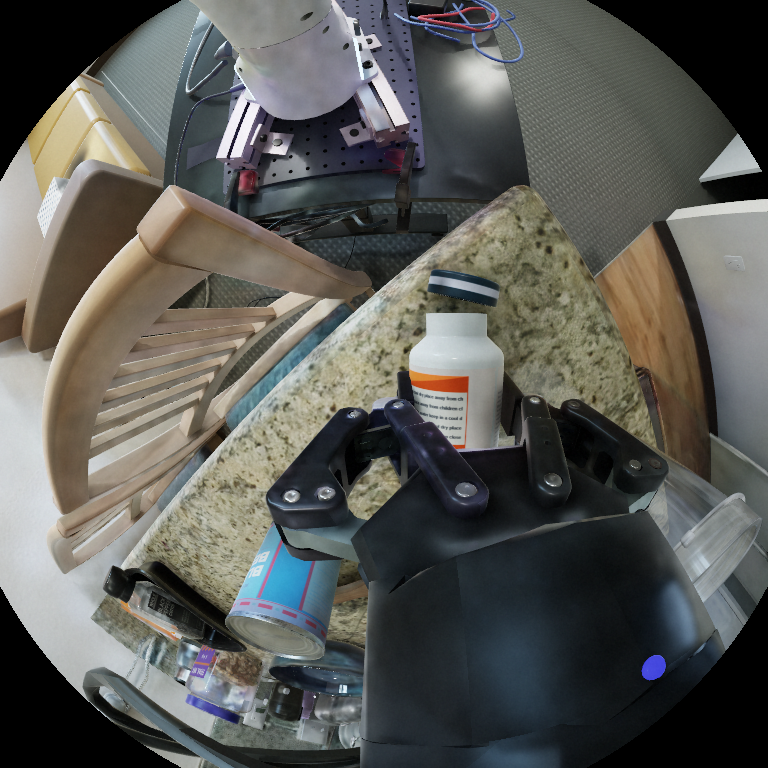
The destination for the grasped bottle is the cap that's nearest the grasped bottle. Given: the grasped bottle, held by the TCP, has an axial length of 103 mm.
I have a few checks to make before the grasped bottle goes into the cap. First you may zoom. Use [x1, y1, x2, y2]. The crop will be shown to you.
[300, 230, 570, 500]
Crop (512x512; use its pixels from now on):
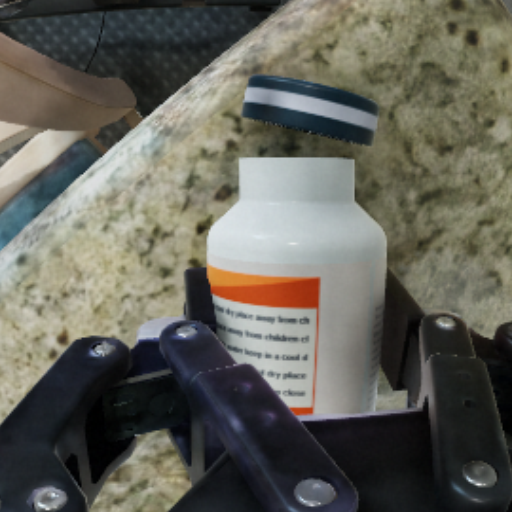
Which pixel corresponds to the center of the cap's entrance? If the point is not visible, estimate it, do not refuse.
[306, 131]
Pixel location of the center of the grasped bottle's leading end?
[296, 158]
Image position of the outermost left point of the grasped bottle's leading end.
[239, 158]
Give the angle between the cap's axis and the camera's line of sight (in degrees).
89 deg
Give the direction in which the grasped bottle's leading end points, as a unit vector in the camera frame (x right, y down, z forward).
[-0.03, -0.98, -0.21]
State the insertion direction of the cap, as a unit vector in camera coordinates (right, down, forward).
[0.18, -0.93, -0.31]
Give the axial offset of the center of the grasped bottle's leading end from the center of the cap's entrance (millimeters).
8.0 mm
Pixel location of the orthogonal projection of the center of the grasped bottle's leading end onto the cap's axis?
[301, 157]
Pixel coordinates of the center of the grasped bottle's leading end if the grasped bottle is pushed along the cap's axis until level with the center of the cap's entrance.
[302, 130]
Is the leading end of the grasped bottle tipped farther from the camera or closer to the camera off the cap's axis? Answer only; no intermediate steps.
farther
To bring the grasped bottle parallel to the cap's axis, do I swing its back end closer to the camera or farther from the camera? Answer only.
farther
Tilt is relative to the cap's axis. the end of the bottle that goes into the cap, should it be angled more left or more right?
right
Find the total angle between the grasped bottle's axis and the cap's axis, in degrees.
13 deg
